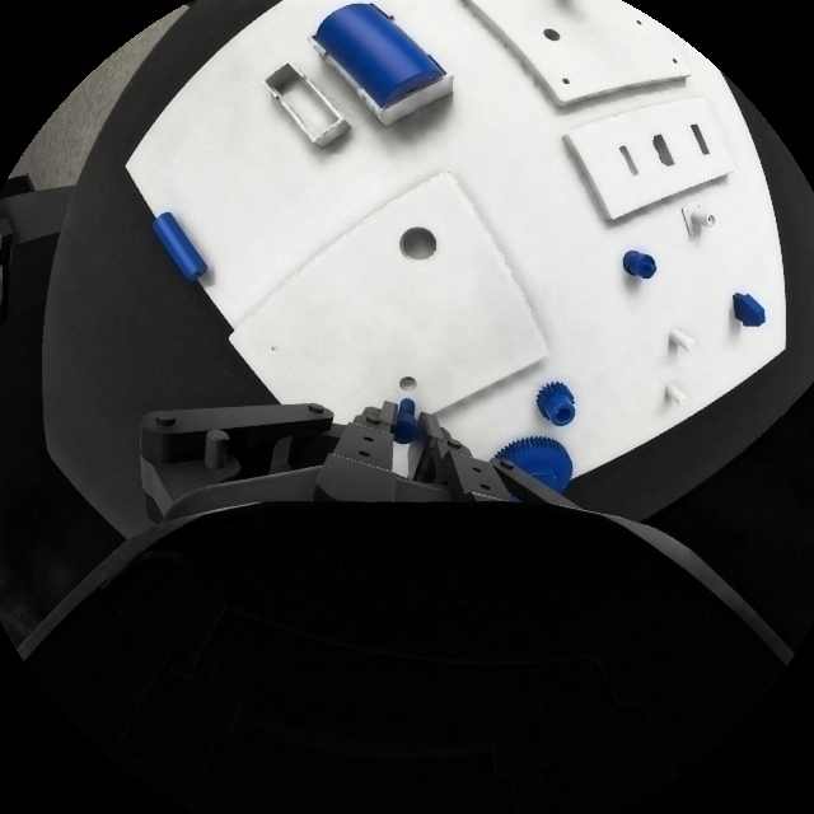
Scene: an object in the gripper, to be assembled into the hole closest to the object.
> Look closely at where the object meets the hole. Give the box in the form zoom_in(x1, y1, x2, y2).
zoom_in(350, 350, 480, 480)
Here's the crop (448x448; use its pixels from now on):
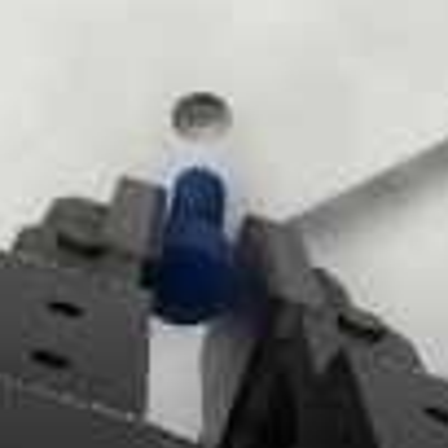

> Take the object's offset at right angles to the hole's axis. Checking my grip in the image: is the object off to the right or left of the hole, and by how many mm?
Right, 2 mm

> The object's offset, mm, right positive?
2 mm

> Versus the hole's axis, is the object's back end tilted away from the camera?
No

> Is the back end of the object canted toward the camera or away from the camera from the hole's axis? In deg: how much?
Toward, 4°

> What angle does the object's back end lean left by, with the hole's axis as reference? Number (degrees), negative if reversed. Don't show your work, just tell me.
0

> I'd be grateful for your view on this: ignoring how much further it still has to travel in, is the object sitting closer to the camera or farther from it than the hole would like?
farther

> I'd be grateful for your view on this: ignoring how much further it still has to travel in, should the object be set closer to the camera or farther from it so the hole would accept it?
closer

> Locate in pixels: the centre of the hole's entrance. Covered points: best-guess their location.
(201, 119)

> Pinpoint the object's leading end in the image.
(200, 190)

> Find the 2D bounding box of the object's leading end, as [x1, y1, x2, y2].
[173, 167, 226, 214]

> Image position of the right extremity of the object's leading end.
(226, 195)

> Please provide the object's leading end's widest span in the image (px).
53 px

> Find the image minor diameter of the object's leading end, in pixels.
47 px

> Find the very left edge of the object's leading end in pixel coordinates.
(173, 186)

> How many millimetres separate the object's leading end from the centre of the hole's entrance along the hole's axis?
9 mm

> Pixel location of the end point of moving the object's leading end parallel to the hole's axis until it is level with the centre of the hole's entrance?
(204, 162)

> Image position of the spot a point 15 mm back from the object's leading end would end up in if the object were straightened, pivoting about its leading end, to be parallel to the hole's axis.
(190, 245)
